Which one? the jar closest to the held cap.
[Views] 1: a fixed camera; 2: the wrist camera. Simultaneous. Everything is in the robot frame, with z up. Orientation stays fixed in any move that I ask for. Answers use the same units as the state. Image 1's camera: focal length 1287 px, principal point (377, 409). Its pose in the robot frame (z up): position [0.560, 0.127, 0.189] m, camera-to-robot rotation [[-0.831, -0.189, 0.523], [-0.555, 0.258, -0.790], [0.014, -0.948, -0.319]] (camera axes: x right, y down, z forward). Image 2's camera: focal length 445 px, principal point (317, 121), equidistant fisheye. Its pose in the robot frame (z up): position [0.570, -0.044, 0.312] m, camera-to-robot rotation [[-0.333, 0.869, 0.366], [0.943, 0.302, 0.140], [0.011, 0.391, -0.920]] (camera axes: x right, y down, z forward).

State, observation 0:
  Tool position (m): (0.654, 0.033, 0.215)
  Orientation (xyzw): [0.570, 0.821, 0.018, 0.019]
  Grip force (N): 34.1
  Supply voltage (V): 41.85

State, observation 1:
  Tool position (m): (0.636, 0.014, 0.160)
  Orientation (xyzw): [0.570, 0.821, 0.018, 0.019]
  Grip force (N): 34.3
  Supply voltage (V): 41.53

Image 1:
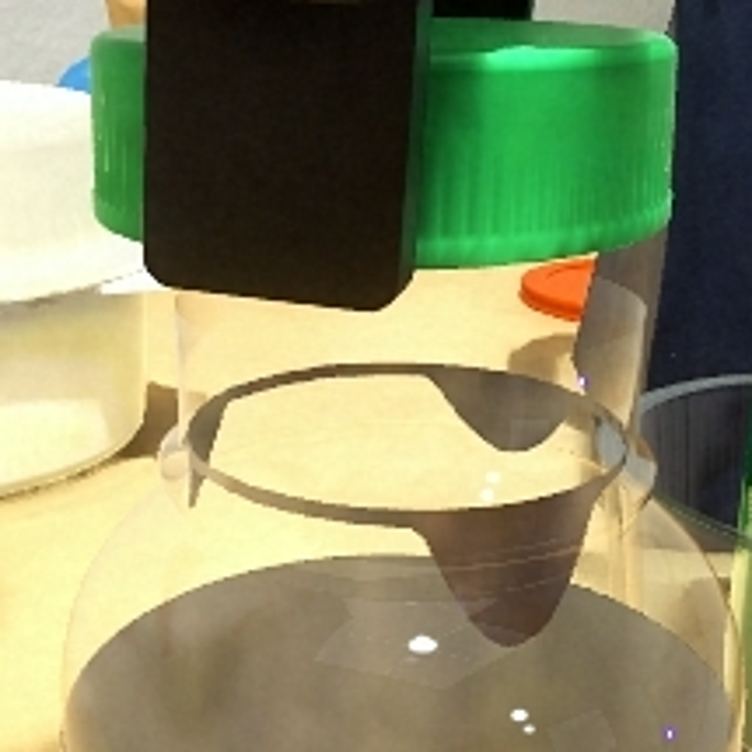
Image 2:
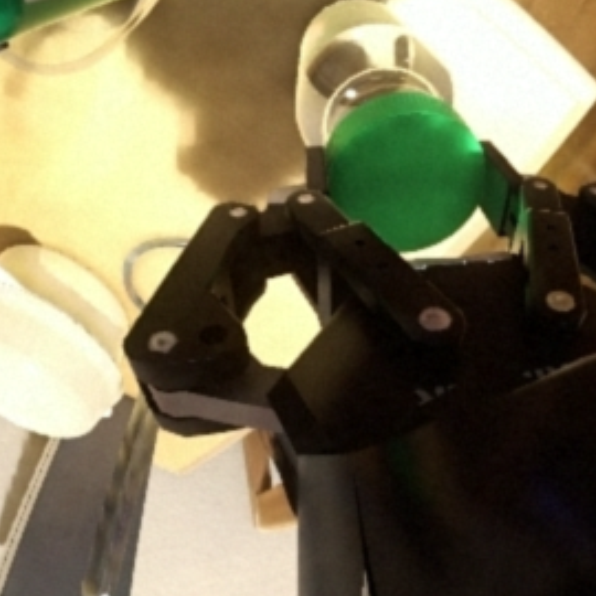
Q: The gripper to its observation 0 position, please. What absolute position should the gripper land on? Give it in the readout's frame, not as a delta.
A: (0.654, 0.033, 0.215)
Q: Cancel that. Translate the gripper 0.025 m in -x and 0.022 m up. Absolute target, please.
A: (0.611, 0.014, 0.182)
